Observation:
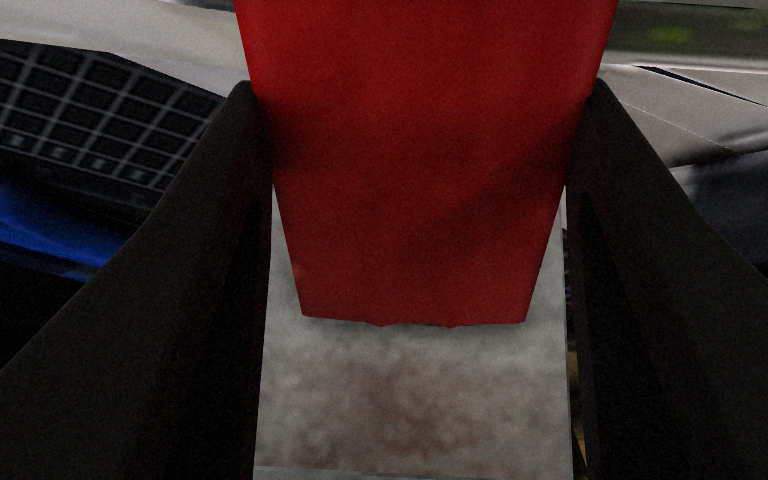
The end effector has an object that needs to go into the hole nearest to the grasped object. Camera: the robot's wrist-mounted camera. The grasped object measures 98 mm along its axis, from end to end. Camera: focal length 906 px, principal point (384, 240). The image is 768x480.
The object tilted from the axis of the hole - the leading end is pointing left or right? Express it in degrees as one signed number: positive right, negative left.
6
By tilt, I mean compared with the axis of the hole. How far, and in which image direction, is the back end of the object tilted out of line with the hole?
6° to the left
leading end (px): (412, 317)
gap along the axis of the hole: 8 mm
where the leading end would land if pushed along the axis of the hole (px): (409, 330)
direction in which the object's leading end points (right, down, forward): [0.01, 0.49, 0.87]
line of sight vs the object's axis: 25°
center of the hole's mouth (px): (411, 311)
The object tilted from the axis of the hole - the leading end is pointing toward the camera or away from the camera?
toward
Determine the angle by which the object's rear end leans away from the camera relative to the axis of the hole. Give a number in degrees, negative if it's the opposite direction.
4
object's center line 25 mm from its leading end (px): (414, 256)
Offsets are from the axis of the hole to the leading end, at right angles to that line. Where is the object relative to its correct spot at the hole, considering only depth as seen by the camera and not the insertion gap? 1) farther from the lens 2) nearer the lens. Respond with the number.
2
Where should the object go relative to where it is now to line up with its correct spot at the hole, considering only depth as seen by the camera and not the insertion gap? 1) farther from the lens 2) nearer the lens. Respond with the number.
1
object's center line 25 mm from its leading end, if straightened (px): (426, 268)
